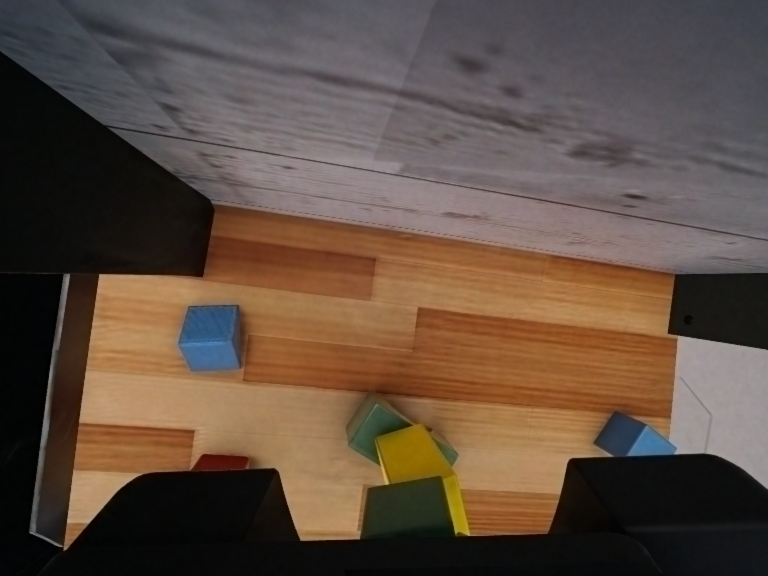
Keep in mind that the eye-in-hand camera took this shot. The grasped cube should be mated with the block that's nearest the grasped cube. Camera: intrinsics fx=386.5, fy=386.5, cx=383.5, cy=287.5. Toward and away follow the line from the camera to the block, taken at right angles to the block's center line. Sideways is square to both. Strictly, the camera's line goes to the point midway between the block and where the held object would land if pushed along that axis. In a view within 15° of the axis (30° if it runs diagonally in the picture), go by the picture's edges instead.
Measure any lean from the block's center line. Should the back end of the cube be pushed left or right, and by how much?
Right, 9.6°
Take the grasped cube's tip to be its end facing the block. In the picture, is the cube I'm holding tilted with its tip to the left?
No
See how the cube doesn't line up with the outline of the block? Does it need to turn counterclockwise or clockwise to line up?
counterclockwise
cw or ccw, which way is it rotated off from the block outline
cw
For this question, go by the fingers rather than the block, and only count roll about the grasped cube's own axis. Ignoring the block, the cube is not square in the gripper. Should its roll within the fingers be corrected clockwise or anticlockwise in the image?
Clockwise
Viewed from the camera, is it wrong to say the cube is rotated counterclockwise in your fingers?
No
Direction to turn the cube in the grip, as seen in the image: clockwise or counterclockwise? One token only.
clockwise
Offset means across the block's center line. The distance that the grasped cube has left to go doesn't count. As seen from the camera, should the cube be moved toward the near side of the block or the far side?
far
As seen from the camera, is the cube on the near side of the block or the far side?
near
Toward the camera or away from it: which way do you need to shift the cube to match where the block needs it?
Away
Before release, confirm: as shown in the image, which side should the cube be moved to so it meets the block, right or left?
Right
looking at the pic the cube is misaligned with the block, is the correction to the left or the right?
to the right
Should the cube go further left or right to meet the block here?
right
